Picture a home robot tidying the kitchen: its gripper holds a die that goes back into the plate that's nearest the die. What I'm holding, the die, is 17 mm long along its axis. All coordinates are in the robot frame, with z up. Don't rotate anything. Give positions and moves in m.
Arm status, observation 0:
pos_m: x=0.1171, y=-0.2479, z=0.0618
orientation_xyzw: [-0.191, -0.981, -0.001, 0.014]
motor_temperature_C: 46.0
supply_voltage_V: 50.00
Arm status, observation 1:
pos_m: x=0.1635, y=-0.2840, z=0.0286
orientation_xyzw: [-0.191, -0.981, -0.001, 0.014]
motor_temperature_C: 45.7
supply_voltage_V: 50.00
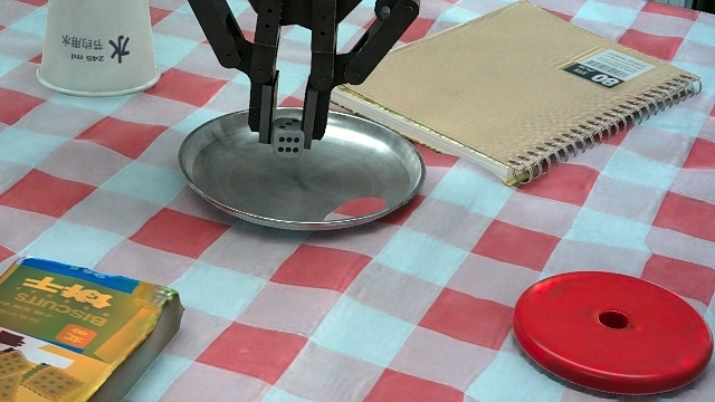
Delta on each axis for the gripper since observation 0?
x=0.0464, y=-0.0361, z=-0.0332

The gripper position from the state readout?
x=0.1635, y=-0.2840, z=0.0286

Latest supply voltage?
50.00 V
